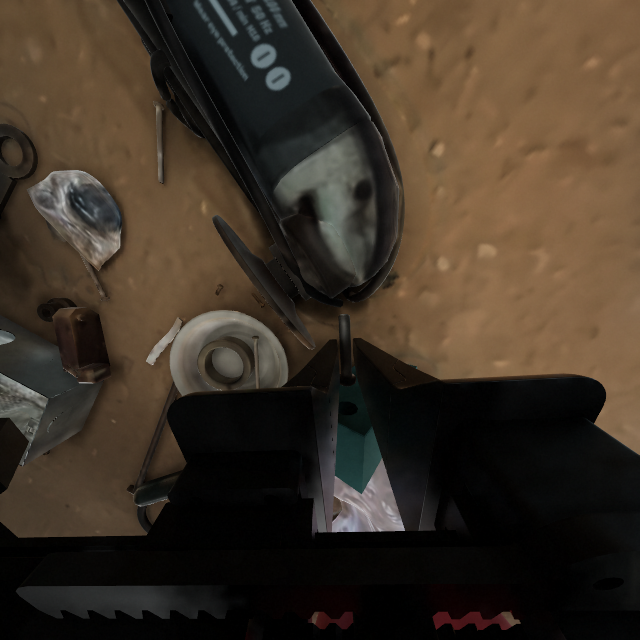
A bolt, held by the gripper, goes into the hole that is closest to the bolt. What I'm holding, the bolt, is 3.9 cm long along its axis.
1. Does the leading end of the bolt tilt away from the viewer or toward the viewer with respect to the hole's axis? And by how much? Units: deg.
Away, 1 degree
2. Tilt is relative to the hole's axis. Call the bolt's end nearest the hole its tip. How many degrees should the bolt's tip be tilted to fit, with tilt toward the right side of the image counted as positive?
-4°
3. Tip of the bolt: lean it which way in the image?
Left
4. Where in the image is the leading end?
[346, 383]
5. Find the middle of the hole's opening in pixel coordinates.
[346, 408]
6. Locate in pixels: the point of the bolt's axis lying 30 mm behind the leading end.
[344, 331]
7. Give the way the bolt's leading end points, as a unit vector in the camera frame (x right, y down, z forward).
[0.06, 0.98, 0.20]
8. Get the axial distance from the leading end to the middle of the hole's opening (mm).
14.7 mm
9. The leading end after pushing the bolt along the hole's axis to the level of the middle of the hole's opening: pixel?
[346, 407]
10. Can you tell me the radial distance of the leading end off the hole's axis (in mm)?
0.4 mm
